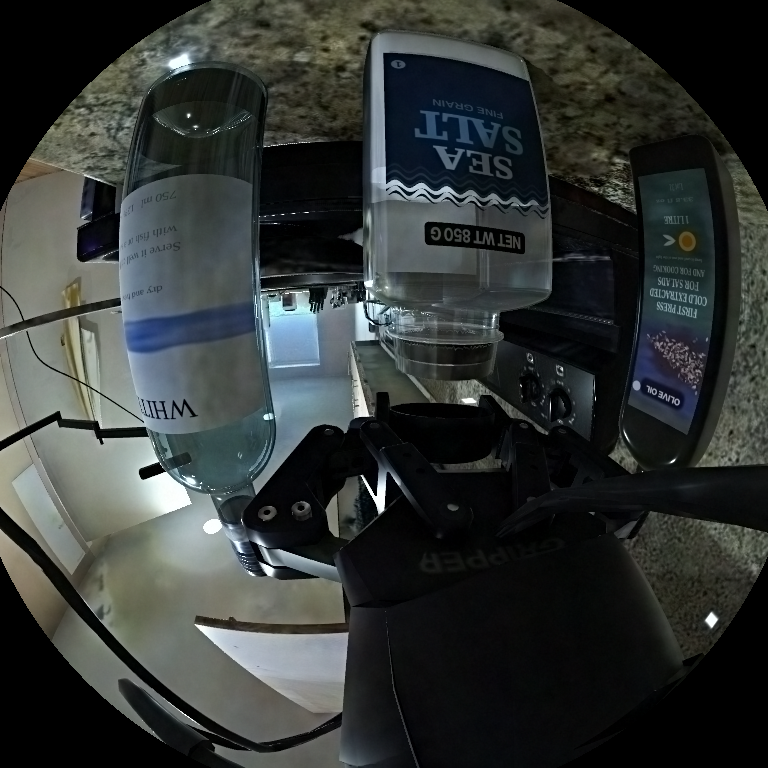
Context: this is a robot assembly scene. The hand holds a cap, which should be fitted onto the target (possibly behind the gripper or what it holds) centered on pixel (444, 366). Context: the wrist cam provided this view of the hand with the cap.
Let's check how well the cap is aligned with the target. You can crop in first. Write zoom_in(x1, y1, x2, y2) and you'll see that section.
zoom_in(360, 300, 570, 510)
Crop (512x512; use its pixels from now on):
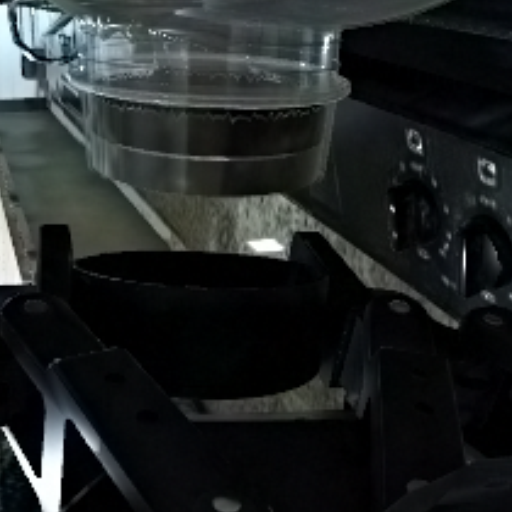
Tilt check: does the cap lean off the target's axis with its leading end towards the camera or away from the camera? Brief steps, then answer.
Leading end at (198, 266)
20 mm back along its center line: (193, 358)
If it were straight, that would be at (192, 349)
The difference has a component of 12.2 px towards the camera
At about 2.32 px/mm, that's 12.2 / 2.32 = 5.3 mm
Its rear end leans asin(5.3 / 20) = 15° that way, so its leading end points away from the camera
So: away
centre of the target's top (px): (205, 162)
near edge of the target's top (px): (204, 199)
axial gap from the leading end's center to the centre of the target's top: 21.9 mm
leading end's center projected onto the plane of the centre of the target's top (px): (204, 165)
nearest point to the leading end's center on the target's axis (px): (200, 262)
